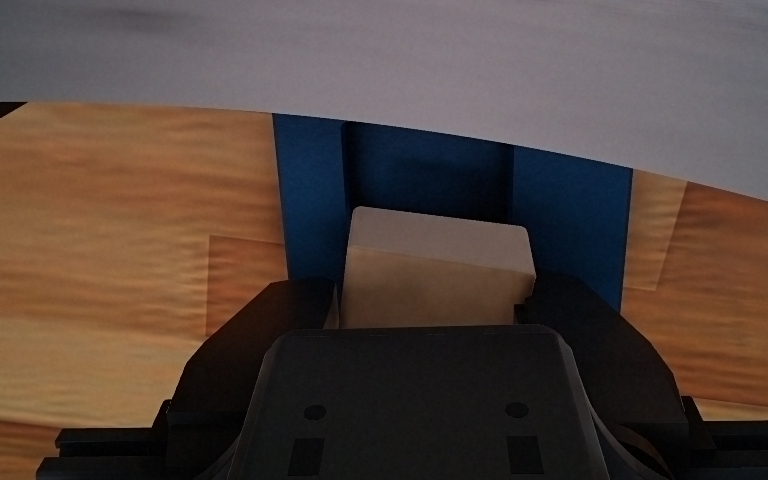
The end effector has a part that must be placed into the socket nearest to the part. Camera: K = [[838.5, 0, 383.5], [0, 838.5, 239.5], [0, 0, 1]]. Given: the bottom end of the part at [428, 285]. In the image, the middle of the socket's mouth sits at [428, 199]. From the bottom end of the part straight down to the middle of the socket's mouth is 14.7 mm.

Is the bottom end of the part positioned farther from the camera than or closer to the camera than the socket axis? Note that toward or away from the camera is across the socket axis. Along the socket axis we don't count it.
Farther

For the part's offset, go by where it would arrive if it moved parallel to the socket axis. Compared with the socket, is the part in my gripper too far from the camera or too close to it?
It's too far from the camera.

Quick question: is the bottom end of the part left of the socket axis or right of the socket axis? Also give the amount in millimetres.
0.5 mm left

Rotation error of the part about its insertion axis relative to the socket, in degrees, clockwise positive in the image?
+9

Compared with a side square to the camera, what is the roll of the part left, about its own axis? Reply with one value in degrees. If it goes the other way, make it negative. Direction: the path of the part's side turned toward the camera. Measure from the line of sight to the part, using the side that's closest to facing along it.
-9

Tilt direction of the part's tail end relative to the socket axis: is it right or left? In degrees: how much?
1° left

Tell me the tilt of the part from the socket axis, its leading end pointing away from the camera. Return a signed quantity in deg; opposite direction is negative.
-7
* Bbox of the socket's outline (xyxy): [340, 116, 514, 275]
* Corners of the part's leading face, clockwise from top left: [353, 203], [528, 225], [495, 359], [338, 340]
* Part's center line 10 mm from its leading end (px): [428, 319]
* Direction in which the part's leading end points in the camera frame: [0.04, -0.52, 0.85]
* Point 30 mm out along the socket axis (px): [431, 272]
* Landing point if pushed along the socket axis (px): [427, 250]
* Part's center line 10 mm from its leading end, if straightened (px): [429, 313]
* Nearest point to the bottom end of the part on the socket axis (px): [429, 231]
